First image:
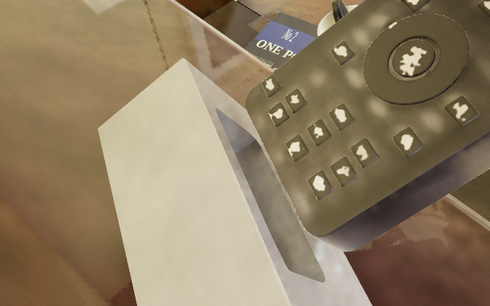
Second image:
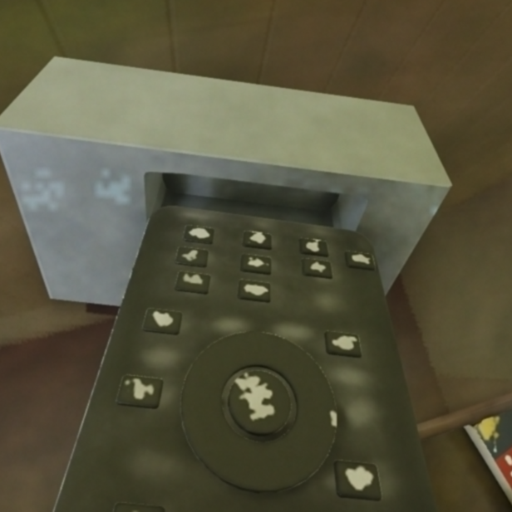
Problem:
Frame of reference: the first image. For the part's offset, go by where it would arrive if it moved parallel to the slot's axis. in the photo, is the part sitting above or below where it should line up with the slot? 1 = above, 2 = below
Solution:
1

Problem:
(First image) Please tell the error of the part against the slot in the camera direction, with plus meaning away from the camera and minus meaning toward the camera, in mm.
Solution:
+3.0 mm

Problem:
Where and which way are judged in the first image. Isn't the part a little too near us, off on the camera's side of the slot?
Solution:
No
